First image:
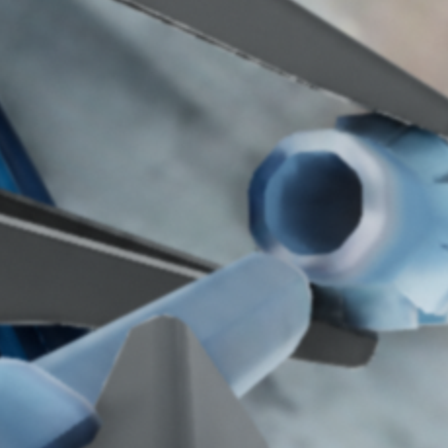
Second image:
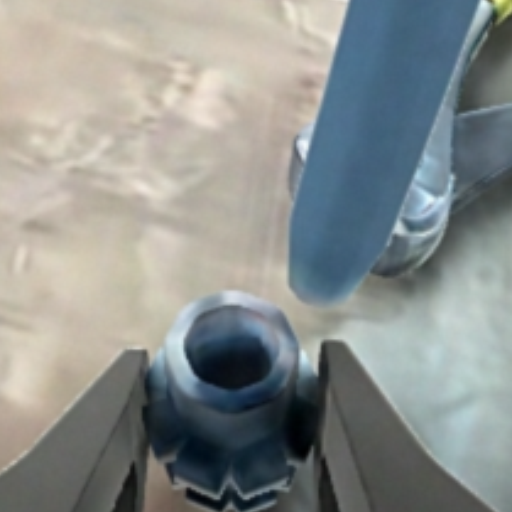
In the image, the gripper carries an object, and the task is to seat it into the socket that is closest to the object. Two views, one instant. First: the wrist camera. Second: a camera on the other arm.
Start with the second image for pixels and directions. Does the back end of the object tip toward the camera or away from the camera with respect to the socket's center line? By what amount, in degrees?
away, 14°
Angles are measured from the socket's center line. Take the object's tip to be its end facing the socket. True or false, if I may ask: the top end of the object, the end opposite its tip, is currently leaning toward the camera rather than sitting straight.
False
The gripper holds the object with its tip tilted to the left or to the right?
The tip is tilted to the left.
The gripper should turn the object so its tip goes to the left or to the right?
So the tip goes to the right.
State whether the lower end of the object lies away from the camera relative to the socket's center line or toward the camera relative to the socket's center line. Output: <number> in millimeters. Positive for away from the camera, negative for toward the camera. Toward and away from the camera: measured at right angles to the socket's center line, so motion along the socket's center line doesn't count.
4
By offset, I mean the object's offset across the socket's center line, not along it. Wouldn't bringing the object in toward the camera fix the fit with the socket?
Yes
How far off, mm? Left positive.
-9 mm
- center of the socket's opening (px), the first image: [313, 203]
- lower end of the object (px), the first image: [276, 294]
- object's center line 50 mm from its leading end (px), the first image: [114, 399]
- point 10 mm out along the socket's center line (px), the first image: [273, 191]
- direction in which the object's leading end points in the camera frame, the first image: [0.23, -0.12, 0.97]
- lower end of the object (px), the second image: [319, 284]
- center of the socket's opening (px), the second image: [231, 346]
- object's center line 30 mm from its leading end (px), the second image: [400, 40]
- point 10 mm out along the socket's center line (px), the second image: [232, 304]
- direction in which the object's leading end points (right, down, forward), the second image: [-0.21, 0.82, 0.54]
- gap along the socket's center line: 9 mm
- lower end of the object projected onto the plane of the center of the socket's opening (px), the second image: [312, 322]
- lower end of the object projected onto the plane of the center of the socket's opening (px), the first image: [311, 300]
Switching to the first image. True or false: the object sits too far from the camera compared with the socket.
False
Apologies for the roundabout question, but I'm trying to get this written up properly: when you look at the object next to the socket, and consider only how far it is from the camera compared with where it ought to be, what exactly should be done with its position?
Move it farther from the camera
